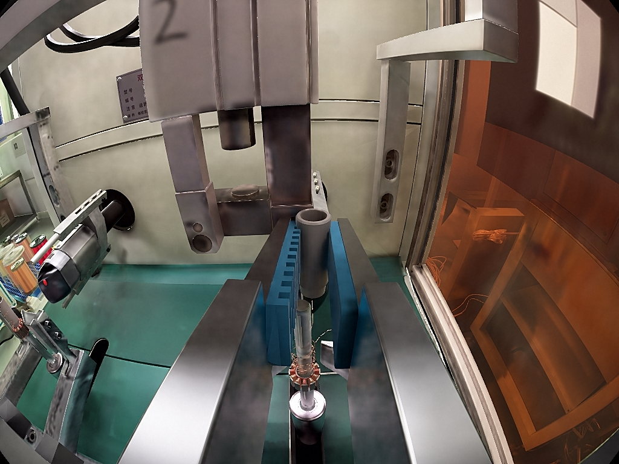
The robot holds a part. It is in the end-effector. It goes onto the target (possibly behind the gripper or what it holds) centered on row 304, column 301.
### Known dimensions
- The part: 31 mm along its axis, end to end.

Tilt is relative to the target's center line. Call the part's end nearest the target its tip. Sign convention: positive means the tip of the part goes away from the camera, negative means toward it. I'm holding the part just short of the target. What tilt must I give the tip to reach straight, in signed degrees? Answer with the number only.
4

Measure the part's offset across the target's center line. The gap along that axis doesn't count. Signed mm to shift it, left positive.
4.5 mm

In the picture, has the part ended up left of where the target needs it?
No

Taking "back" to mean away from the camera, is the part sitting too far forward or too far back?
too far back

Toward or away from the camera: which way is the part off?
Away from the camera

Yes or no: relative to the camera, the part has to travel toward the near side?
Yes
